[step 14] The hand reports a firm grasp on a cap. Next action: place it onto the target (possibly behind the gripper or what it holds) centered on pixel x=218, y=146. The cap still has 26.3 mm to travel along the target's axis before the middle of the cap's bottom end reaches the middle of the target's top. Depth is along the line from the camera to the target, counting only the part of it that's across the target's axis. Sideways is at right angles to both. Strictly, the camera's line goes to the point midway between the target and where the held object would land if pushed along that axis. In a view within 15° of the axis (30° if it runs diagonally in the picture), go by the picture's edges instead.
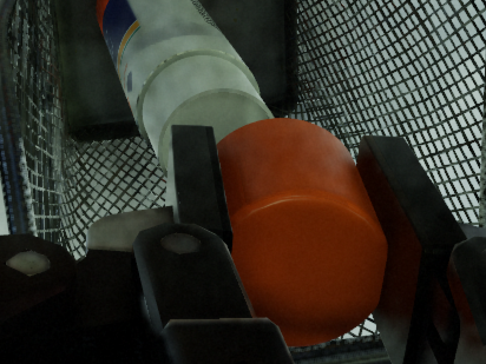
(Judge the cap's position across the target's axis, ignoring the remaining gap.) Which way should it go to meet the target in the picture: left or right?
Left

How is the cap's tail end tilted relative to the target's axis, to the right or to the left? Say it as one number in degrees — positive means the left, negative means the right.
8

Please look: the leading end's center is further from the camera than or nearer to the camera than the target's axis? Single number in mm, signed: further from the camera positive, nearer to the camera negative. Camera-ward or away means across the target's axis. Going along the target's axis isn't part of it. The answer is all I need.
-0.9

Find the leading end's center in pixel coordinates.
[276, 190]

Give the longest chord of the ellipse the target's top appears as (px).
125 px

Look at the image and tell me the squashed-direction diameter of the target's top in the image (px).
109 px

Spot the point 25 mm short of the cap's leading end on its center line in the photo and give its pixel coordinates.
[298, 274]

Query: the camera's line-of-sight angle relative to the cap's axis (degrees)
30°

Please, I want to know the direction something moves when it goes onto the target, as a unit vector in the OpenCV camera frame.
[-0.11, -0.35, 0.93]

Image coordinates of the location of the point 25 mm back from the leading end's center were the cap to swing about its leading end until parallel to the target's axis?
[323, 267]

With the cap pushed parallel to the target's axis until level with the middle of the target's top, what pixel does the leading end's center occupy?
[239, 129]
